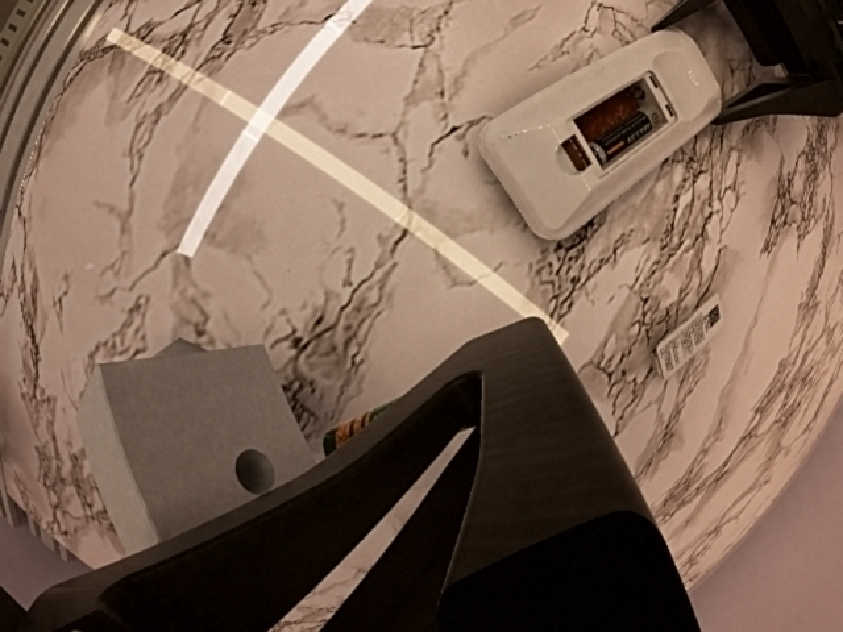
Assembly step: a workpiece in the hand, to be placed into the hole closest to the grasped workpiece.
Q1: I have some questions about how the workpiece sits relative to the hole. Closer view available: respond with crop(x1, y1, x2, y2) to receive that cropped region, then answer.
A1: crop(180, 370, 360, 550)
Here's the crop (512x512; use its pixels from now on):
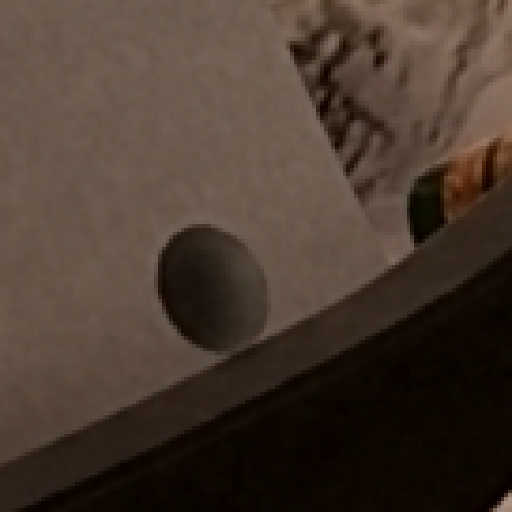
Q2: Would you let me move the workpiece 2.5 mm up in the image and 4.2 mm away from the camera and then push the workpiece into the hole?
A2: Not yet. That move goes the wrong way. Shift the workpiece 2.5 mm up in the image and 4.2 mm towards the camera. Then slide it straight in.
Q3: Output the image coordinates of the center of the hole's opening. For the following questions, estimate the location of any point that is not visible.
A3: (214, 289)
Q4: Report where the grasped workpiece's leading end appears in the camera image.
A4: (448, 230)
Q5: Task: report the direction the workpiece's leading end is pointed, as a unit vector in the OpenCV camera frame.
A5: [-0.79, 0.46, 0.40]
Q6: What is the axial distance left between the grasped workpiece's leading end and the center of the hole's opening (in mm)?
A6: 26.2
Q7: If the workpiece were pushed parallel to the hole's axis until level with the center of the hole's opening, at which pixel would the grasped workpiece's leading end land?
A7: (259, 301)
